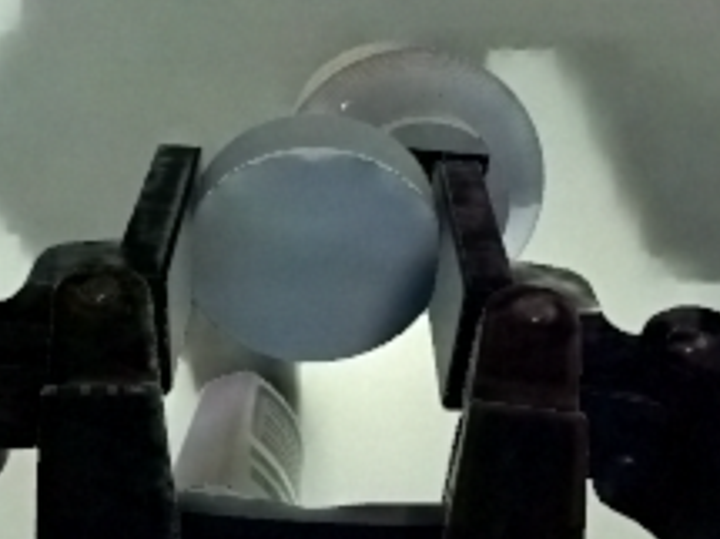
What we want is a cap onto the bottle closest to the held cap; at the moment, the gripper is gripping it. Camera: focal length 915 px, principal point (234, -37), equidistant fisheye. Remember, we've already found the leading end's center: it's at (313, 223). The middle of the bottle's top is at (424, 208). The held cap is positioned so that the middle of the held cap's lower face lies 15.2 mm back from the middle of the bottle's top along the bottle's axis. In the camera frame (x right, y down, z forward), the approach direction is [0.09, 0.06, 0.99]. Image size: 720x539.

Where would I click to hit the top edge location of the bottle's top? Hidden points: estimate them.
(425, 120)

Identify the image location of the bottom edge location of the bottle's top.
(421, 291)

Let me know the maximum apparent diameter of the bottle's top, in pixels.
176

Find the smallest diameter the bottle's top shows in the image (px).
165

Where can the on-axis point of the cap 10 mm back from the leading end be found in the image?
(313, 257)

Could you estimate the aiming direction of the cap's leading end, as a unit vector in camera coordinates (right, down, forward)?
[0.09, -0.26, 0.96]

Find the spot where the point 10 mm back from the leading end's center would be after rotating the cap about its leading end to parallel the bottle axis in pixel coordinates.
(313, 238)

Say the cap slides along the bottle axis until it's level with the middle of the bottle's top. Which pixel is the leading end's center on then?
(314, 205)

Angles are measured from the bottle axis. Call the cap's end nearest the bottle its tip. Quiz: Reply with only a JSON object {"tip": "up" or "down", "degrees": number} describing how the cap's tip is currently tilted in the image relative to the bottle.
{"tip": "up", "degrees": 19}

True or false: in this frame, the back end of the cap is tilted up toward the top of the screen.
False

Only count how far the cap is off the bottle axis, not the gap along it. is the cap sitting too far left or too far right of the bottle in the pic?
too far left

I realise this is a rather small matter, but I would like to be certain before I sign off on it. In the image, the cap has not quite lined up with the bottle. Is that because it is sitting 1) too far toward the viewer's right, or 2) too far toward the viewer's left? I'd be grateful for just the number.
2
